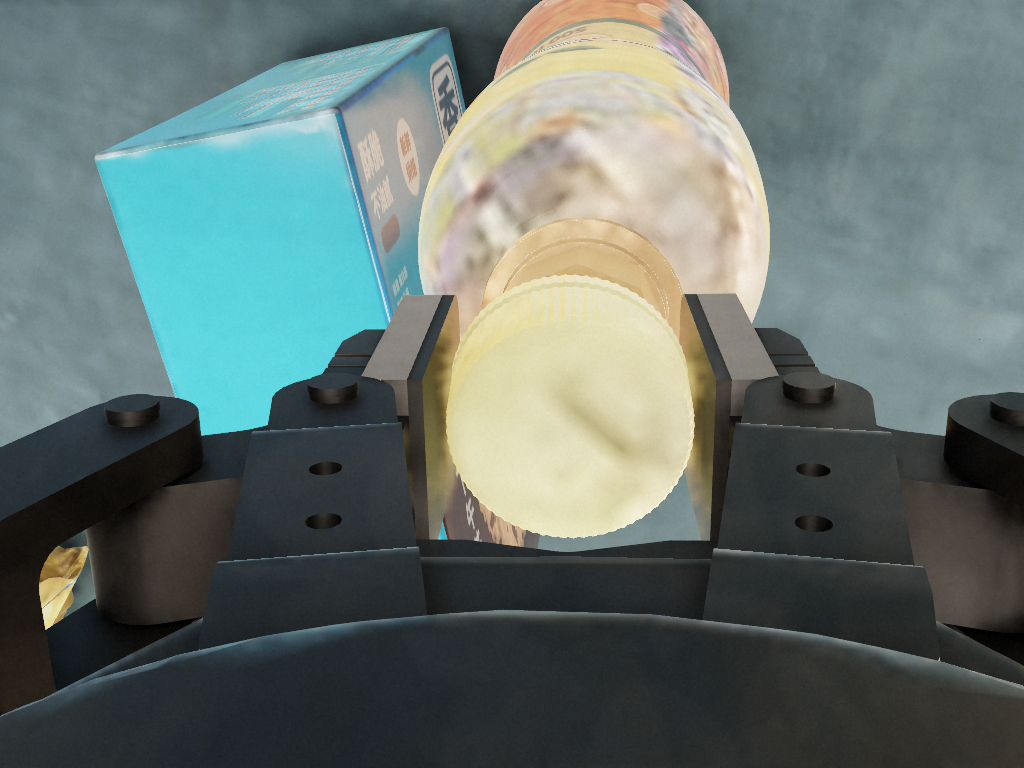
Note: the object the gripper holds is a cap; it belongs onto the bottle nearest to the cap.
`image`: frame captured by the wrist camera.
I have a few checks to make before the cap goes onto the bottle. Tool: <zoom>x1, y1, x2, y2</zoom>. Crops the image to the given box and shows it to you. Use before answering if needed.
<zoom>360, 170, 770, 580</zoom>
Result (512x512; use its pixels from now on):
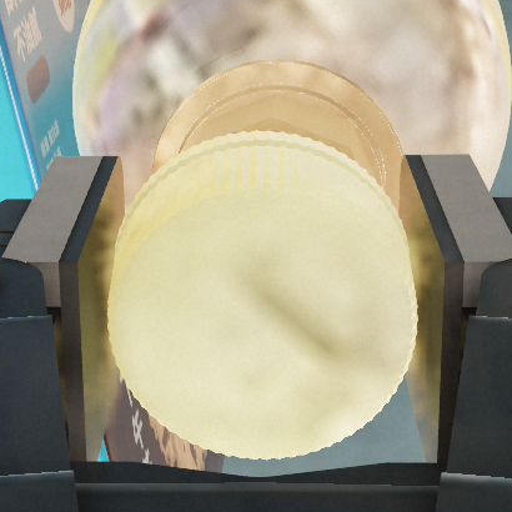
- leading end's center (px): (261, 270)
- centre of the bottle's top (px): (273, 220)
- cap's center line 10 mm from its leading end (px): (260, 311)
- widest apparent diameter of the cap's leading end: 296 px
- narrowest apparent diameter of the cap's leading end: 269 px
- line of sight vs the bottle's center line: 20.9°
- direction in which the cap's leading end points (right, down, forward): [0.05, -0.40, 0.91]
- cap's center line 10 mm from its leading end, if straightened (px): (253, 309)
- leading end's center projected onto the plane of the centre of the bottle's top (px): (275, 198)
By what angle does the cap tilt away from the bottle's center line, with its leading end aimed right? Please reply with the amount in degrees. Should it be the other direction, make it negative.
-3.6
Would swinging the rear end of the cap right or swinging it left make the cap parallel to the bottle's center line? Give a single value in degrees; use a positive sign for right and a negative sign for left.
-3.6
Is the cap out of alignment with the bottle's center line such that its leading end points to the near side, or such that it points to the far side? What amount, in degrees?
0.8° to the near side
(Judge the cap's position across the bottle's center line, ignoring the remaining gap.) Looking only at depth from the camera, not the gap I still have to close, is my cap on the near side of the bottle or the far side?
It's on the near side.
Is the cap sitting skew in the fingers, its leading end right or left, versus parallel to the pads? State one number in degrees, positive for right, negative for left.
+0.6
